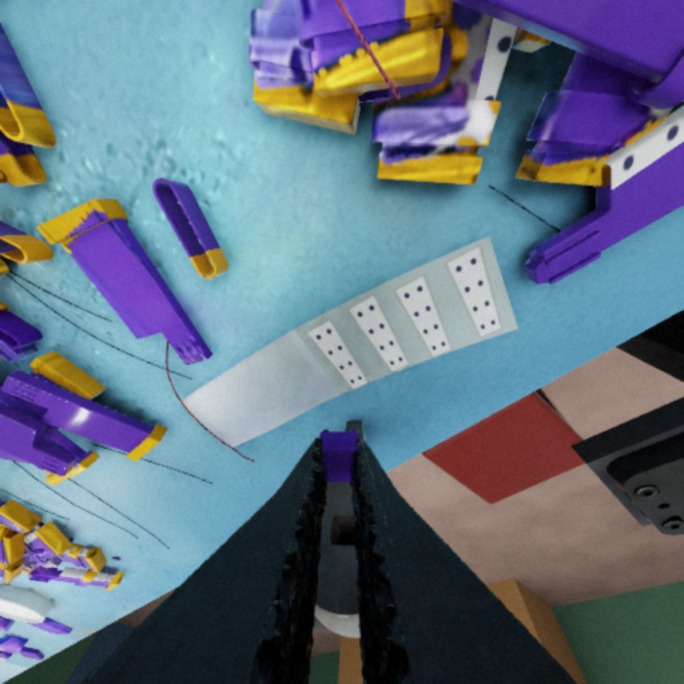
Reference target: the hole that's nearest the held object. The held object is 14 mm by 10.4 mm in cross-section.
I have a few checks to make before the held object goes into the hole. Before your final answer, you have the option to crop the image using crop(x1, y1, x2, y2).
crop(300, 380, 490, 570)
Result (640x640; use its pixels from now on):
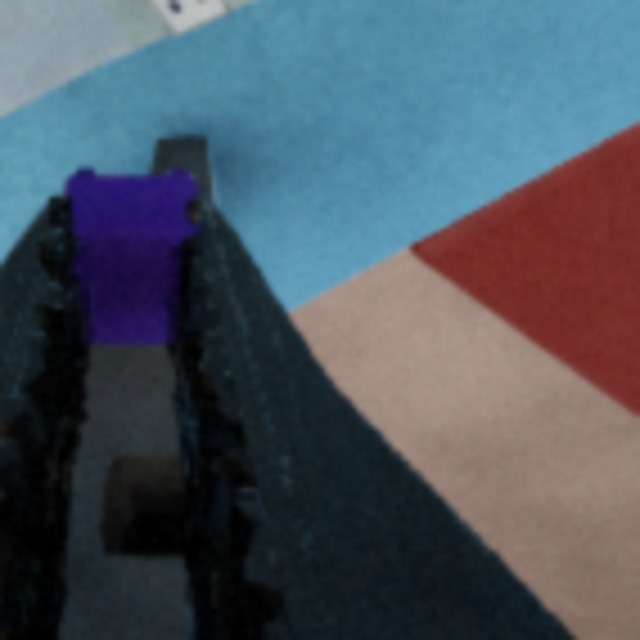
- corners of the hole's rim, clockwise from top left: (108, 454), (220, 454), (220, 557), (97, 555)
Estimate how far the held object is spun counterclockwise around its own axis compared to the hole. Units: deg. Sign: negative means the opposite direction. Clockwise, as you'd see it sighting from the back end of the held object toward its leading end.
3
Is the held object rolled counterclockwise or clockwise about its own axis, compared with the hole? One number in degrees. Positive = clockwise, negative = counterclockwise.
-3
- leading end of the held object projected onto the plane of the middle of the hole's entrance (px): (165, 441)
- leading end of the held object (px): (131, 315)
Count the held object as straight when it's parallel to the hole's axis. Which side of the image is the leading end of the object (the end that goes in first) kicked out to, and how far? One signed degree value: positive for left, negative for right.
7°
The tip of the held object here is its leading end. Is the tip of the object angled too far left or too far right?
Too far left
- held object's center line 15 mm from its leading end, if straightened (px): (107, 228)
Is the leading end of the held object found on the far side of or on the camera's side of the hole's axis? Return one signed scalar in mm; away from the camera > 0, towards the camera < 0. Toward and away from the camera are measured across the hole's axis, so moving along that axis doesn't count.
6.7
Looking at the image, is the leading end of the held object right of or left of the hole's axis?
right
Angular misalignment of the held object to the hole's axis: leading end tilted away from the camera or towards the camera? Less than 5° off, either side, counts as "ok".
away
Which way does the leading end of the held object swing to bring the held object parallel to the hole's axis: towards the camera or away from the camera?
towards
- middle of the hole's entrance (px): (161, 503)
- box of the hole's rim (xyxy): [97, 454, 220, 557]
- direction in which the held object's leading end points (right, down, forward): [0.00, 0.80, 0.59]
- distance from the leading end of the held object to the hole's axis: 7.2 mm
